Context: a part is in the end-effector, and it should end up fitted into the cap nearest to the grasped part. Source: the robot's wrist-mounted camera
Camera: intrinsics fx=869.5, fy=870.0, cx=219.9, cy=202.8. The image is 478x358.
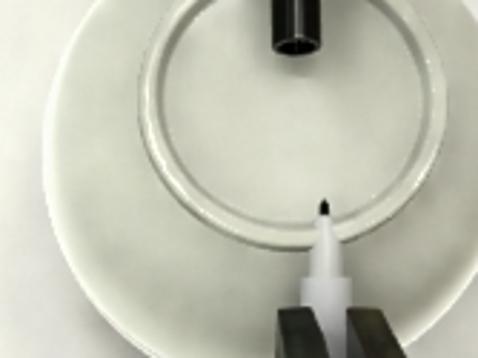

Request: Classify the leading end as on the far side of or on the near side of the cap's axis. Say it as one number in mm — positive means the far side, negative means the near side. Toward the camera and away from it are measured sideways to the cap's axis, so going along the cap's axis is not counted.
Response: 7.4
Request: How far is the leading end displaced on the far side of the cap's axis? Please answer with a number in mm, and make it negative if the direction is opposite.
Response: 7.4
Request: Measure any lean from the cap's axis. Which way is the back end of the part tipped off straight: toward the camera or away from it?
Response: The back end is tipped away from the camera.
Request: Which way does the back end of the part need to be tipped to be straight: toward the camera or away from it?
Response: The back end needs to be tipped toward the camera.
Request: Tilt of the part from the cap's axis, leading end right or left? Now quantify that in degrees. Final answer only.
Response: 1° right
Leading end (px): (324, 196)
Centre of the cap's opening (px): (296, 47)
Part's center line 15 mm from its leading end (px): (325, 272)
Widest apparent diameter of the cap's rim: 38 px
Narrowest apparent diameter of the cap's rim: 14 px
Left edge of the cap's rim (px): (277, 48)
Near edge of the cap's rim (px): (296, 40)
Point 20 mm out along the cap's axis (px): (299, 144)
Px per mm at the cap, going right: 5.1
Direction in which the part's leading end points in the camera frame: [0.00, -1.00, 0.10]
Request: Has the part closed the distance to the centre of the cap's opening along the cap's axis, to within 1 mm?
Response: No
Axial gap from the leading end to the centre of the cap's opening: 28.9 mm
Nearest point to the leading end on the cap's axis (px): (300, 189)
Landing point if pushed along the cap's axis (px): (319, 59)
